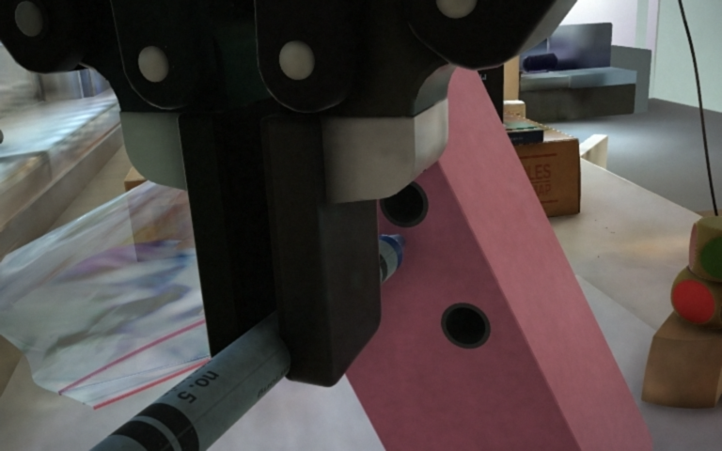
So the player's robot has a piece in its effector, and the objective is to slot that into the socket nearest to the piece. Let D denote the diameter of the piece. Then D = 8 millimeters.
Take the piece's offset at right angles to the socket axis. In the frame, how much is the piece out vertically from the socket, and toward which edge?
7 mm, toward the bottom edge
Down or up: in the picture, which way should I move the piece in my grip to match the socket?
up
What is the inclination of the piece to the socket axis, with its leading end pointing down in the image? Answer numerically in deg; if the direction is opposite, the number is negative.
3.4
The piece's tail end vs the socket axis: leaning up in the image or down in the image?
up
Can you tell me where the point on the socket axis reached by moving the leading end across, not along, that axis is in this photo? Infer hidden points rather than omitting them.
(397,208)
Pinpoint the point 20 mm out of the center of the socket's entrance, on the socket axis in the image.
(368,233)
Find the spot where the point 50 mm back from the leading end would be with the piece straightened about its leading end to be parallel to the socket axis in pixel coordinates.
(287,350)
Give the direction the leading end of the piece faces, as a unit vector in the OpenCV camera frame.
[0.38, -0.26, 0.89]
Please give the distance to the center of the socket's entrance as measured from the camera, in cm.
14.8 cm
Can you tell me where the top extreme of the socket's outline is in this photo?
(403,183)
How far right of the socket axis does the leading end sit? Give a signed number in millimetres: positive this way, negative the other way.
1
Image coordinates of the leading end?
(400,240)
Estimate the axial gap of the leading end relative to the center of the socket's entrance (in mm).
4 mm
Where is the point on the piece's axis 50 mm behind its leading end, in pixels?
(289,333)
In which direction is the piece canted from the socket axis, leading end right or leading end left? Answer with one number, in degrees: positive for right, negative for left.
-0.5
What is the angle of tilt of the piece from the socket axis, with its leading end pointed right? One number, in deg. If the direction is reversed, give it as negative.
-0.5
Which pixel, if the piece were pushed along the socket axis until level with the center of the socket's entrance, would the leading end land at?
(405,235)
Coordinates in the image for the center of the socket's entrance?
(403,203)
